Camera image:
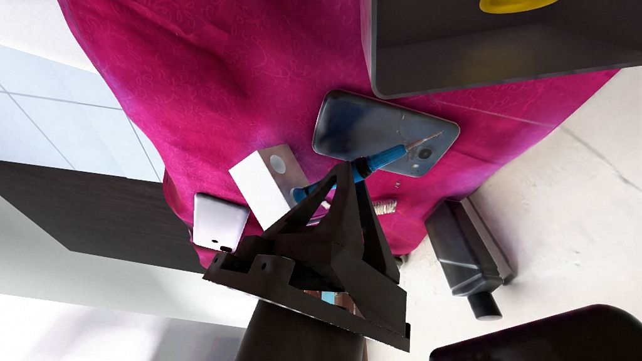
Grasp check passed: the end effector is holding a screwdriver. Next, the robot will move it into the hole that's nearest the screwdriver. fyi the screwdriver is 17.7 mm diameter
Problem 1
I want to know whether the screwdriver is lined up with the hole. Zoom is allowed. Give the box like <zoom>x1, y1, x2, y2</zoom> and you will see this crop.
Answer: <zoom>250, 150, 350, 250</zoom>
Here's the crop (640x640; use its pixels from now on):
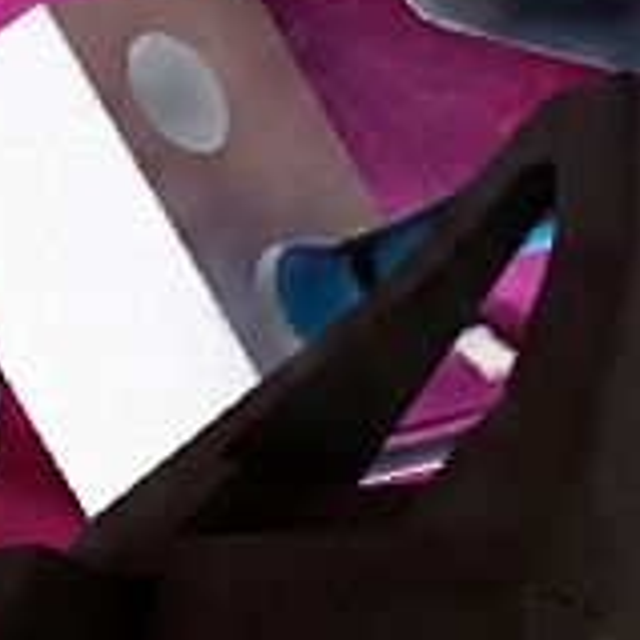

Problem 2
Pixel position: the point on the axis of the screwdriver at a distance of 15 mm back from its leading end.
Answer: [397, 262]

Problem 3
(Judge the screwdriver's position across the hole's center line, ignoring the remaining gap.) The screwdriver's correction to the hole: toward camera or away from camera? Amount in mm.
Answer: Toward camera, 1.7 mm.

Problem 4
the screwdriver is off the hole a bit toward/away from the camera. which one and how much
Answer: away, 1.7 mm

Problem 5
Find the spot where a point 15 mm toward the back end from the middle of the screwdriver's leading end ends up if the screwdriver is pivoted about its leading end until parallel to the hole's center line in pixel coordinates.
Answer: [397, 259]

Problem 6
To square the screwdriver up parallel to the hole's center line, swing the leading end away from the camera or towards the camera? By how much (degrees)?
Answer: Towards, 1 degree

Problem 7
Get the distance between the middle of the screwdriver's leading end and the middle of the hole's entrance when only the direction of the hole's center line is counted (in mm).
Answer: 1.4 mm

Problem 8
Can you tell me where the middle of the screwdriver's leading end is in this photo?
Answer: [316, 299]

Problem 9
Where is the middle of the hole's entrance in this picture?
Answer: [301, 305]

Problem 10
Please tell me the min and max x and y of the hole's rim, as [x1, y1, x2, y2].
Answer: [255, 245, 345, 366]
